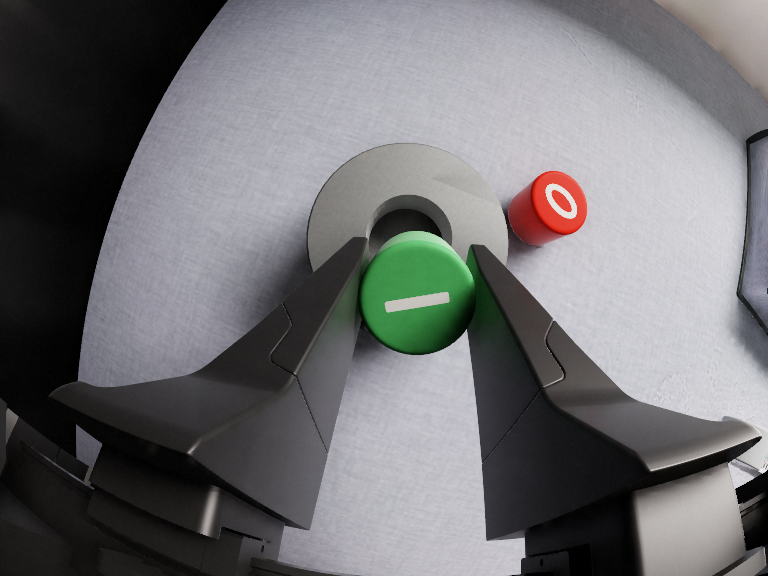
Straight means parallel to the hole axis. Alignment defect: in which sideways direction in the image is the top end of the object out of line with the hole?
Left
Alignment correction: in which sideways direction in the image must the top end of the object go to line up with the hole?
Right
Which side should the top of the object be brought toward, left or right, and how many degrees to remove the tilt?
Right, 5.0°
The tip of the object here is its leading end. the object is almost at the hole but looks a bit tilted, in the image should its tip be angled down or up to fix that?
its tip should be angled down.
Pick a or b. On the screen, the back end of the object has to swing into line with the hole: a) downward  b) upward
b
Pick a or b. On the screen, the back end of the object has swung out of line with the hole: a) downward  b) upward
a
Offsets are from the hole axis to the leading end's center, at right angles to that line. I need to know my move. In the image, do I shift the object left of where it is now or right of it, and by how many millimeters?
Left of it, 1.4 mm
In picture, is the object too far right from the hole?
Yes
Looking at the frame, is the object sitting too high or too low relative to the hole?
Too low
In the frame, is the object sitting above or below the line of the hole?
Below
